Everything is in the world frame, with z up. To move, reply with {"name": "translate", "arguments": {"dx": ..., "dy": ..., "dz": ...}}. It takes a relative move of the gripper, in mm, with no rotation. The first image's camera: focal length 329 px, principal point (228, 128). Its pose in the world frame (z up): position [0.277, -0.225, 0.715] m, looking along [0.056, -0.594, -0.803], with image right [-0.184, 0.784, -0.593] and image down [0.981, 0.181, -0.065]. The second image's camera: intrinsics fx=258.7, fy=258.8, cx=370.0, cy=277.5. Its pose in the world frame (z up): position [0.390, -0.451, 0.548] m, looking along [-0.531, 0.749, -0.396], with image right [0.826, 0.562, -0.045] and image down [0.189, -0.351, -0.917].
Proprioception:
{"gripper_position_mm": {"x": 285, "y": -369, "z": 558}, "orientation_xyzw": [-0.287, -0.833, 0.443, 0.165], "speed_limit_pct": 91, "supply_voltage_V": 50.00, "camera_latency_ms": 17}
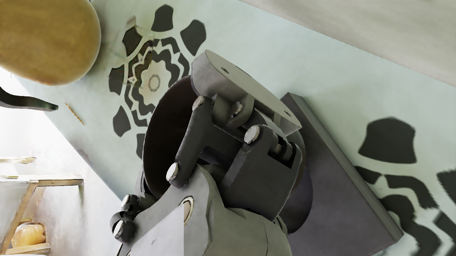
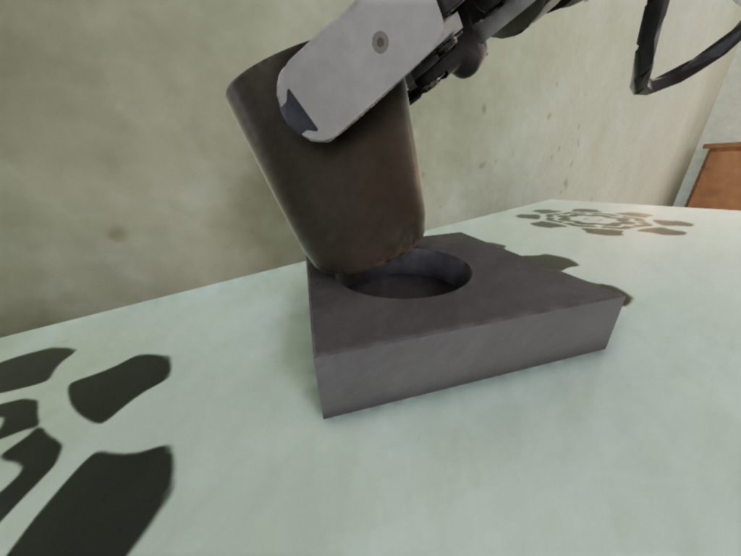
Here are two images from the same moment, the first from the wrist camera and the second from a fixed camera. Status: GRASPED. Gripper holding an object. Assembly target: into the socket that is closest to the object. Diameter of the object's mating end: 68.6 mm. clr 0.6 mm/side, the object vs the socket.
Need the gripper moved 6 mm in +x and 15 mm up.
{"name": "translate", "arguments": {"dx": 6, "dy": 0, "dz": 15}}
